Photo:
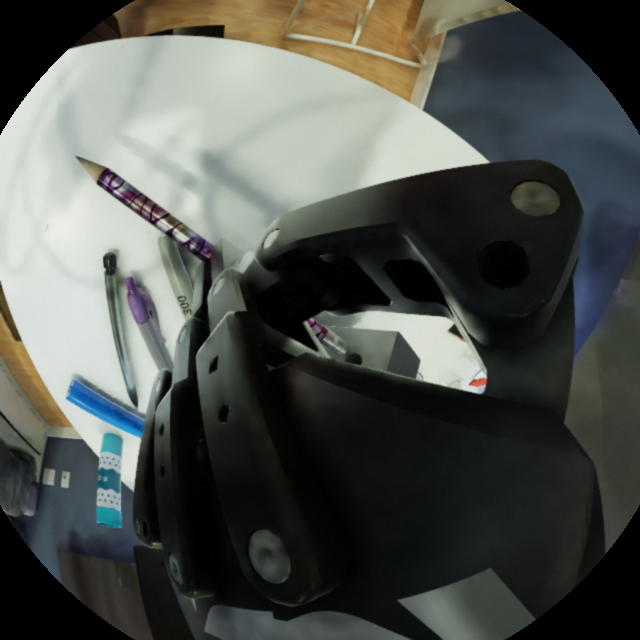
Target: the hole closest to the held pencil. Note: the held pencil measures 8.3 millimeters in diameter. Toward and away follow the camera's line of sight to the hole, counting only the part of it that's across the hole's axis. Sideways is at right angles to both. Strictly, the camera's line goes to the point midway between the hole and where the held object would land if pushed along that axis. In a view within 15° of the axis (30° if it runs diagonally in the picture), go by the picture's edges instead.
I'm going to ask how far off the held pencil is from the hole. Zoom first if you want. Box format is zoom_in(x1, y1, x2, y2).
zoom_in(310, 300, 410, 400)
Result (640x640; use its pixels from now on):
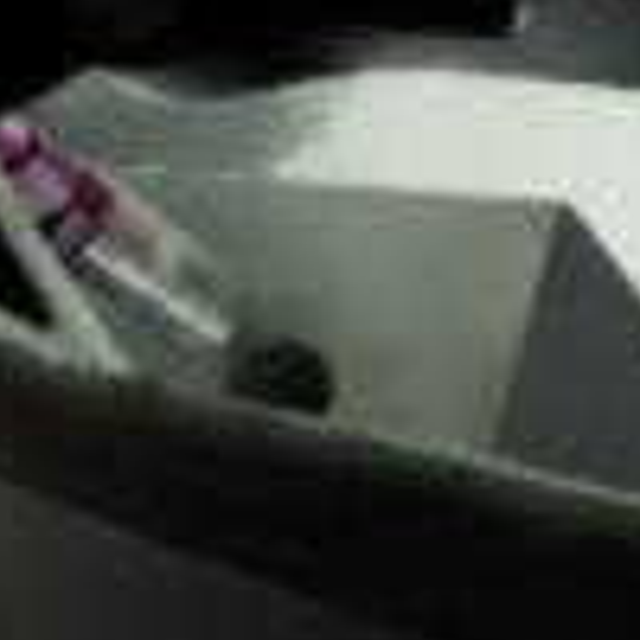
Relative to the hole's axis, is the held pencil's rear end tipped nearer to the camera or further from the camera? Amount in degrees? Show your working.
If it were straight, the held pencil would be seen about 41° from end-on
It's seen about 48° from end-on
Its rear end leans 48 - 41 = 7° further from the camera, so its leading end points nearer to the camera
Answer: Further, 7°
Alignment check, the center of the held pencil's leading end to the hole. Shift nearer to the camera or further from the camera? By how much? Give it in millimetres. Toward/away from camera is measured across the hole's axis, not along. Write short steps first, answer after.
Leading end at (215, 314), hole at (272, 402)
Gap along the axis ≈ 3.3 mm
Pushed straight in, it lands at (234, 329)
Its miss has a component of 74.3 px further from the camera
Scale that way ≈ 8.77 px/mm
Offset = 74.3 / 8.77 = 8.5 mm
Answer: Nearer, 8.5 mm
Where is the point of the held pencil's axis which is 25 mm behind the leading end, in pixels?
(24, 181)
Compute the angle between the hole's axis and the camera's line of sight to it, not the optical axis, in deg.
37°
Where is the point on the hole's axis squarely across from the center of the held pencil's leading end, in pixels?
(253, 388)
